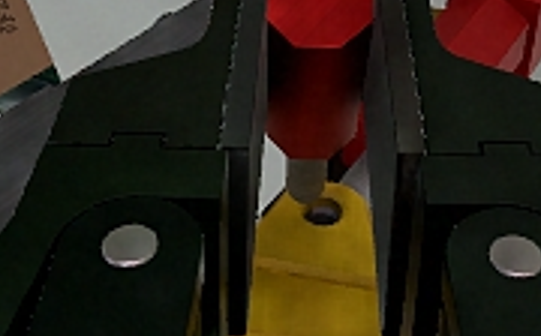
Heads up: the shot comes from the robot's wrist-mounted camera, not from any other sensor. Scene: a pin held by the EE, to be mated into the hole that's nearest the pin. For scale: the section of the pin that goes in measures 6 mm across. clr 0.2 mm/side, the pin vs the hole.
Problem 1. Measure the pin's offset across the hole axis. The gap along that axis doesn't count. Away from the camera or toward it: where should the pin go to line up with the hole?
Away from it

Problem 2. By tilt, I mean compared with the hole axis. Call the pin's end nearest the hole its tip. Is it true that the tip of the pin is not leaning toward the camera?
Yes

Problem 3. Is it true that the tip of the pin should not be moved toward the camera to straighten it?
No

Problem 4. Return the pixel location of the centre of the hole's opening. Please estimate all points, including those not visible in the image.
[323, 209]

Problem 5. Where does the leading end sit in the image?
[305, 190]

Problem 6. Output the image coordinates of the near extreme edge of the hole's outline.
[322, 223]

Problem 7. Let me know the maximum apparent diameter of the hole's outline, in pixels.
39

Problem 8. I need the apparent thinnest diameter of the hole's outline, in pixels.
29

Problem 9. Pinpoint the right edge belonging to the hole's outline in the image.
[343, 210]

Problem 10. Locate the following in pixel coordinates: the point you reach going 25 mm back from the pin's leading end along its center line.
[310, 120]

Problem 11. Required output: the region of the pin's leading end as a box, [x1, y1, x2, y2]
[287, 173, 322, 207]

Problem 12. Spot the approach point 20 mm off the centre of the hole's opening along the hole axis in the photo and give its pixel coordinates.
[331, 115]

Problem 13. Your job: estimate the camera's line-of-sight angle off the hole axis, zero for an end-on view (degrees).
45

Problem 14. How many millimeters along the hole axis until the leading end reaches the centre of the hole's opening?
11.3 mm

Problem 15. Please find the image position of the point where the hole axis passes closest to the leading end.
[327, 157]

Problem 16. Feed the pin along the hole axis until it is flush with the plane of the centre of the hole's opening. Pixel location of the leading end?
[301, 242]

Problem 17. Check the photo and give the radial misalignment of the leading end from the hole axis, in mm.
8.1
